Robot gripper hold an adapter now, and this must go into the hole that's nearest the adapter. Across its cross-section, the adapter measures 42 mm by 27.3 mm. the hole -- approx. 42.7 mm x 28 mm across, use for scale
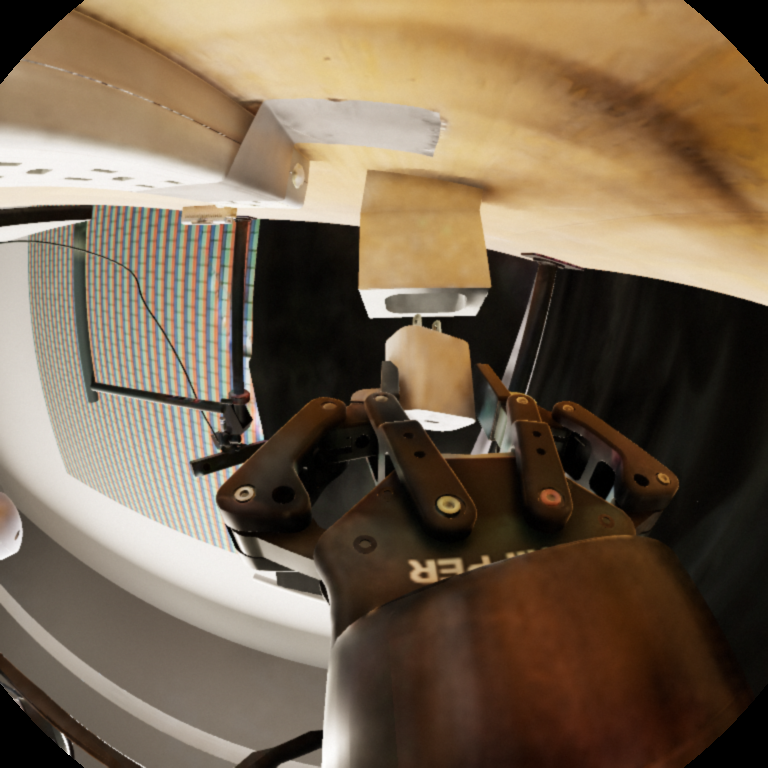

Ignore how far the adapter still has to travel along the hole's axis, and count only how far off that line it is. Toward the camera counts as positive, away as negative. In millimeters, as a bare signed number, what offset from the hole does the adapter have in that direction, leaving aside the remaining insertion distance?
-6.4
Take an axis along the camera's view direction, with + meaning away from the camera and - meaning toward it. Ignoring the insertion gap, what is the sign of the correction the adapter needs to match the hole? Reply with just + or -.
-
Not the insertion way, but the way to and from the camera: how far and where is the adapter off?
6.4 mm too far from the camera
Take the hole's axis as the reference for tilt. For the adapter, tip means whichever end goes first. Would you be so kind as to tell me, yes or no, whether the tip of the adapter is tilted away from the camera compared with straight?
Yes
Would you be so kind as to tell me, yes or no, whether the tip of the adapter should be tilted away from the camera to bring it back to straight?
No
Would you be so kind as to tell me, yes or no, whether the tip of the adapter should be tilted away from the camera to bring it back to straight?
No
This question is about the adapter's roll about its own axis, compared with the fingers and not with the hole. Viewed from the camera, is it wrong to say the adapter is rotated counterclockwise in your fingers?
Yes
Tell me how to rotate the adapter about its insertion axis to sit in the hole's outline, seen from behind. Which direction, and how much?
Counterclockwise, 33 degrees
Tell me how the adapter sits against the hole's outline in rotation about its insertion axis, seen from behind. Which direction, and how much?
Clockwise, 33 degrees
